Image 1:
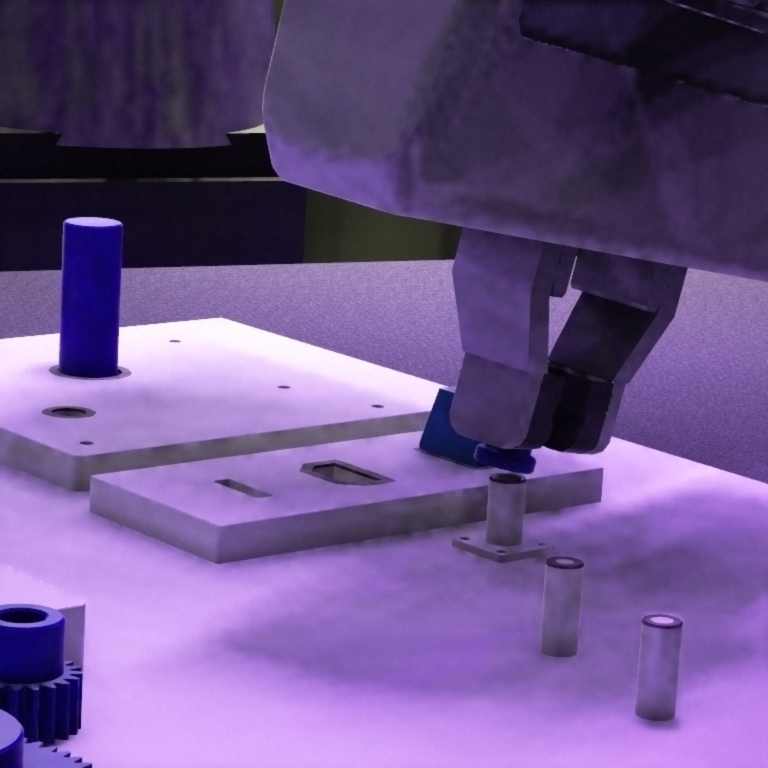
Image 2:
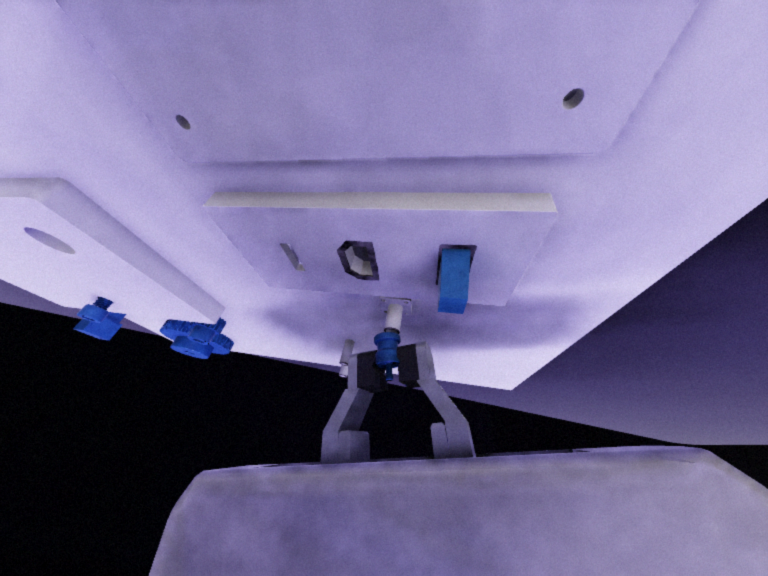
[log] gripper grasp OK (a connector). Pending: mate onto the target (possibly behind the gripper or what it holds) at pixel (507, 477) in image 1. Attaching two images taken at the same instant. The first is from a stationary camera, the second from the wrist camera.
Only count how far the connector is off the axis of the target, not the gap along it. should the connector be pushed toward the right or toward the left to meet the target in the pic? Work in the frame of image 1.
toward the right

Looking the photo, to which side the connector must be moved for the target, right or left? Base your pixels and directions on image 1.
Right

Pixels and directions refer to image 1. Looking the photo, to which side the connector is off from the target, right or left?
Left

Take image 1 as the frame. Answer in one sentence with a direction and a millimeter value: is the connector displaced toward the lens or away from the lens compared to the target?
It is displaced 2 mm toward the lens.

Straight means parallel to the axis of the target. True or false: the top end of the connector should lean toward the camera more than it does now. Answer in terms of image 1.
True

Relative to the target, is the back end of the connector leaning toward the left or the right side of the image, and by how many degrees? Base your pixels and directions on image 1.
Toward the right side, 10 degrees

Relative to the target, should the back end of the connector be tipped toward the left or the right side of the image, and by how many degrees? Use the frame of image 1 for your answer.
Toward the left side, 10 degrees
